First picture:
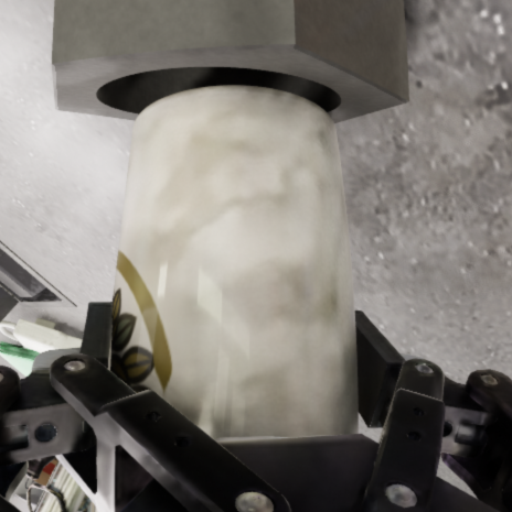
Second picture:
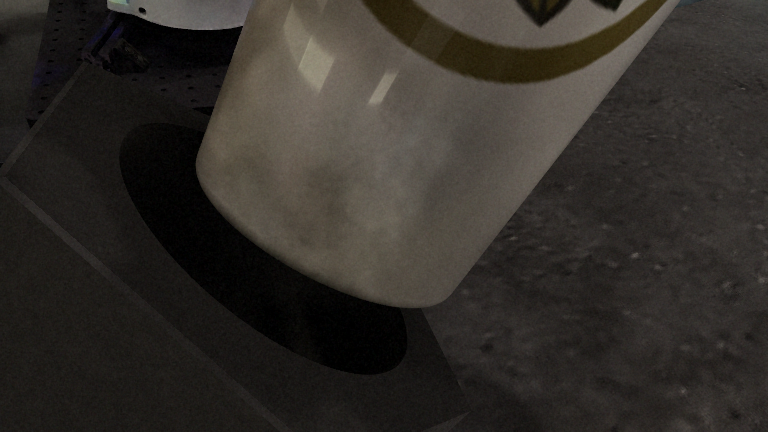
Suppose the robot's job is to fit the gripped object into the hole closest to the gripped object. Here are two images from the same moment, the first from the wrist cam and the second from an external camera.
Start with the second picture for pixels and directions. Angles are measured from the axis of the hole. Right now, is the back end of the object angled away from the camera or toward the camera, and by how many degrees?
Toward the camera, 2 degrees
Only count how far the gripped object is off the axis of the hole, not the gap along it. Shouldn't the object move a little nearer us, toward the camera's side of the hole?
Yes
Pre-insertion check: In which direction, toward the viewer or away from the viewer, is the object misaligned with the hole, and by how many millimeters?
Away from the viewer, 6.6 mm
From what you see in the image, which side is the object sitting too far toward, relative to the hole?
The right
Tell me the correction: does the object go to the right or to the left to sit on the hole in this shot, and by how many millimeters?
To the left, 6.0 millimeters
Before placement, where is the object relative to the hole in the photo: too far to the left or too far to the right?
It's too far to the right.
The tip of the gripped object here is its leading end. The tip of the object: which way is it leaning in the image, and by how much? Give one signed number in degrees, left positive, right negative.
-12°
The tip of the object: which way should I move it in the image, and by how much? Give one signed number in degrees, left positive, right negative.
12°
